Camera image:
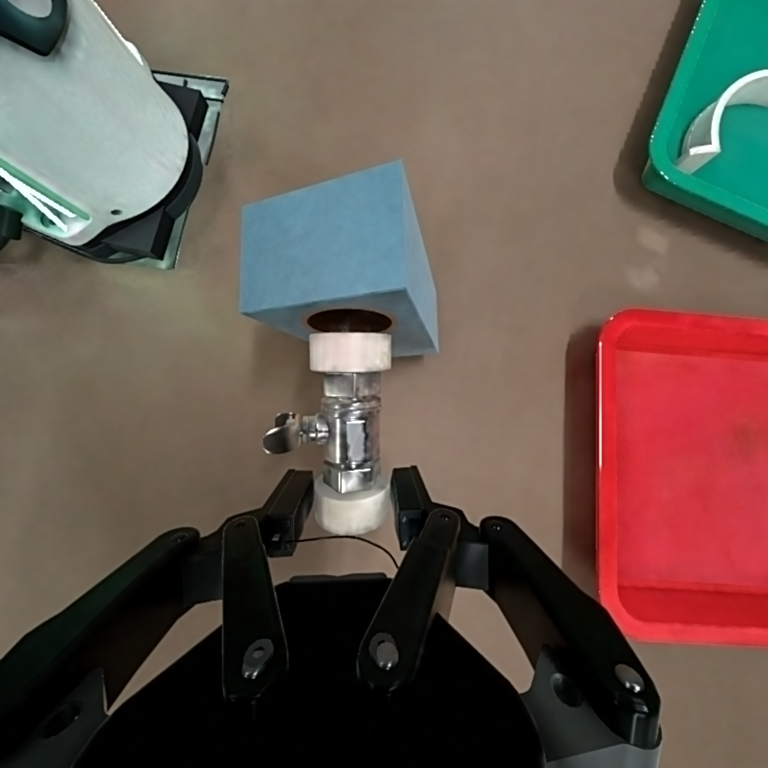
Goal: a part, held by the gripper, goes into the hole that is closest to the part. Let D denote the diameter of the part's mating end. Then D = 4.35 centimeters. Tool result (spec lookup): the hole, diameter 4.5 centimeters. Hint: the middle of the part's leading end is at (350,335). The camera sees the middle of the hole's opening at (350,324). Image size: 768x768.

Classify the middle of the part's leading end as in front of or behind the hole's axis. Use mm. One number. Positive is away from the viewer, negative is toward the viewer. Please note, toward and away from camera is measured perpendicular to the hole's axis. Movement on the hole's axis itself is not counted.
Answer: +2.0

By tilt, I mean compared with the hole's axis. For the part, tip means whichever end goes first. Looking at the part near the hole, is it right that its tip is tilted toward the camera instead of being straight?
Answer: Yes
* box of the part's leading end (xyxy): [309, 332, 390, 337]
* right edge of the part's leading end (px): (390,335)
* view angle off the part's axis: 86.7°
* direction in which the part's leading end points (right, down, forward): [0.00, -0.99, -0.12]
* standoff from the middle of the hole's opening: 5.6 mm
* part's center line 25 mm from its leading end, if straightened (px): (351,380)
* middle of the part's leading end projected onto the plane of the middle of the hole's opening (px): (350,325)
